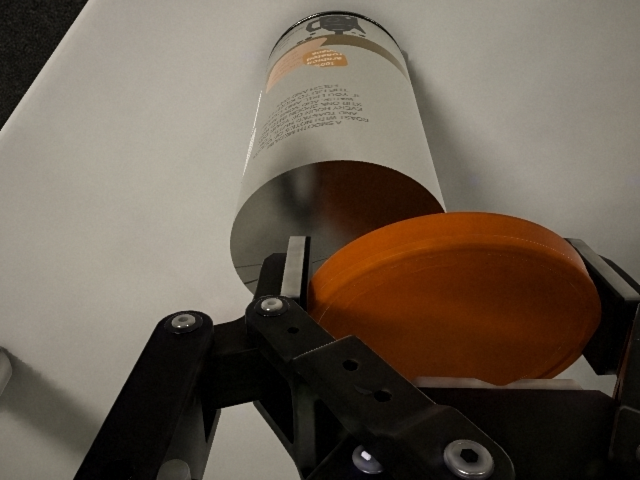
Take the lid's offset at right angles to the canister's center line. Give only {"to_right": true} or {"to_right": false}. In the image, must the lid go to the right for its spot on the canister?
{"to_right": false}
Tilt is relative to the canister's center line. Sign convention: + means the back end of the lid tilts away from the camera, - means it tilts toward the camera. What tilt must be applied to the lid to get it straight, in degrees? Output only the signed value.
-5
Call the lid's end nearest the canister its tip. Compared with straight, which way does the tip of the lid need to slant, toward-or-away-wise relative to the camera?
Away from the camera
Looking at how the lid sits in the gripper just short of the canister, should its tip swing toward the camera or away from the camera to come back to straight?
Its tip should swing 5° away from the camera.
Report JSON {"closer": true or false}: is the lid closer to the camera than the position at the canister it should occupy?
{"closer": true}
